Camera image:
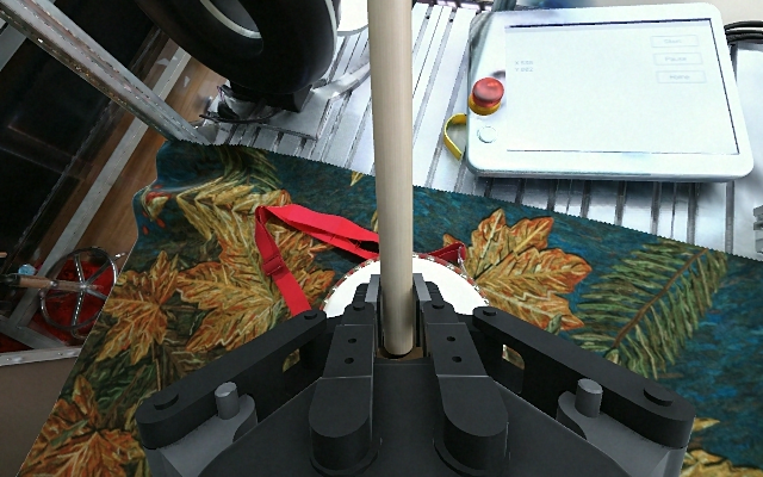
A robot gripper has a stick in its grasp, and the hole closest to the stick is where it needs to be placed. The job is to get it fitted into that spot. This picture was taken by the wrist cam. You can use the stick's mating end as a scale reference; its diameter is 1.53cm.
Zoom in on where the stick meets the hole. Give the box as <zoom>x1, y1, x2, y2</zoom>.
<zoom>340, 260, 460, 380</zoom>
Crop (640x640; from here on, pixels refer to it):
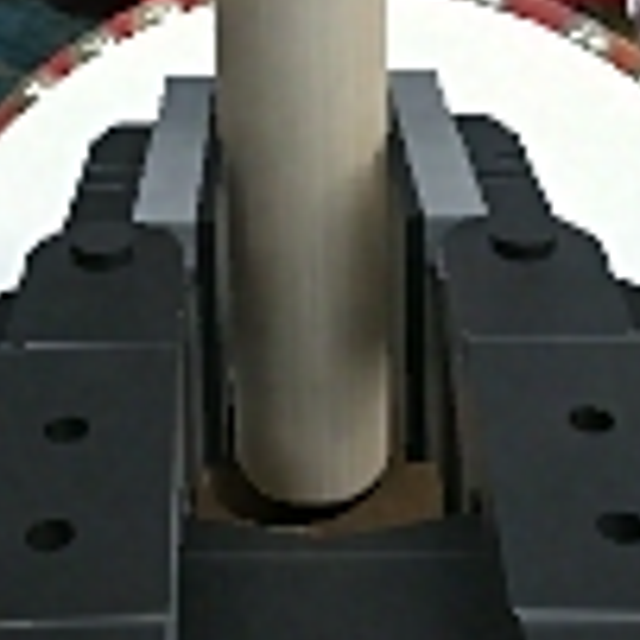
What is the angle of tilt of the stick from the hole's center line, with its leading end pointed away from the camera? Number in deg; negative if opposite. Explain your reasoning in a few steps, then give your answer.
If it were straight, the stick would be seen about 51° from end-on
It's seen about 51° from end-on
Its tail end leans 51 - 51 = 0°
So: 0
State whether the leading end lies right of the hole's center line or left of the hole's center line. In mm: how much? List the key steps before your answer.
Leading end at [312, 459], hole at [295, 461]
Gap along the axis ≈ 2.0 mm
Pushed straight in, it lands at [314, 475]
Its miss has a component of 16.6 px right
Scale that way ≈ 9.92 px/mm
Offset = 16.6 / 9.92 = 1.7 mm
So: 1.7 mm right
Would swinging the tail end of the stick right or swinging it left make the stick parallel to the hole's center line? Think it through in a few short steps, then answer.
Leading end at [312, 459]
30 mm back along its center line: [305, 193]
If it were straight, that would be at [274, 193]
The difference has a component of 30.8 px right
At about 10.7 px/mm, that's 30.8 / 10.7 = 2.9 mm
Its tail end leans asin(2.9 / 30) = 6° that way, so its leading end points left
So: Left
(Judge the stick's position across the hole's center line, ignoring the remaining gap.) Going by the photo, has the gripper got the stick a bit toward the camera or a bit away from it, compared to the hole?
A bit toward the camera, 2.5 mm.
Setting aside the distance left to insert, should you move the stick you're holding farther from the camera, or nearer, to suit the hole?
Farther
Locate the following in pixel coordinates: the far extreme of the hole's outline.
[287, 404]
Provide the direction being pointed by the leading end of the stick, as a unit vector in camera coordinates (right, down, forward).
[0.04, 0.95, 0.32]
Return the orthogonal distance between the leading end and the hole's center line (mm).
3.0
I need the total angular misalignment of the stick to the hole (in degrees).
6
